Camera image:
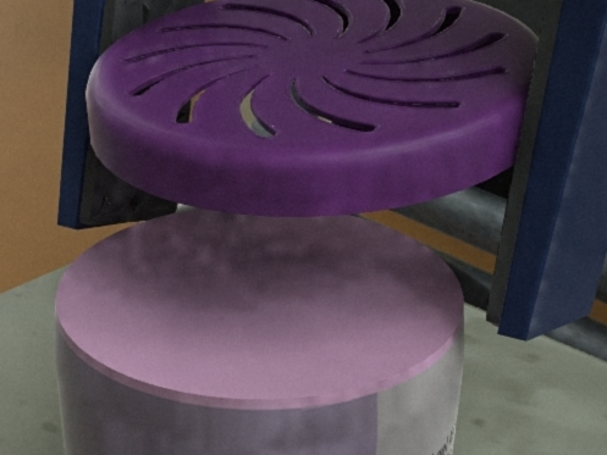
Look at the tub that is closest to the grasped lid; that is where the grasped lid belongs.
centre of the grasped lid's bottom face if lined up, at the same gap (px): x=256, y=146
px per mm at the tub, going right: 7.2
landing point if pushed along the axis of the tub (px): x=307, y=252
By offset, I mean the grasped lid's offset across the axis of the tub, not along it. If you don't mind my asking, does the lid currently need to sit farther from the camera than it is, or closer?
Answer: closer
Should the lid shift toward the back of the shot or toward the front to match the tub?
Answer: Toward the front
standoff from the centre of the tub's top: 22.0 mm
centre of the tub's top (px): x=255, y=290
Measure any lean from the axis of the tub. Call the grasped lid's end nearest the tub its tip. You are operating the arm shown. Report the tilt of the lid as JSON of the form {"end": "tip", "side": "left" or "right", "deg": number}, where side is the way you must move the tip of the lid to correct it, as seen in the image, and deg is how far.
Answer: {"end": "tip", "side": "left", "deg": 2}
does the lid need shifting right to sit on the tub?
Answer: no
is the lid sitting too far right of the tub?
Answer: yes
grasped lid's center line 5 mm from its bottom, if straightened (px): x=312, y=78
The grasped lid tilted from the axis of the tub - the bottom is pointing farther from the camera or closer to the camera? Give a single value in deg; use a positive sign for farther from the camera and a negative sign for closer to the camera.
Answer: 2
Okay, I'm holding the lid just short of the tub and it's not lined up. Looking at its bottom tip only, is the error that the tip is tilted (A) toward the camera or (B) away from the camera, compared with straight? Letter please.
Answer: B
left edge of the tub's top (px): x=55, y=288
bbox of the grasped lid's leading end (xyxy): [89, 30, 548, 216]
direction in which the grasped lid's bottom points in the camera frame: [0.12, 0.85, 0.52]
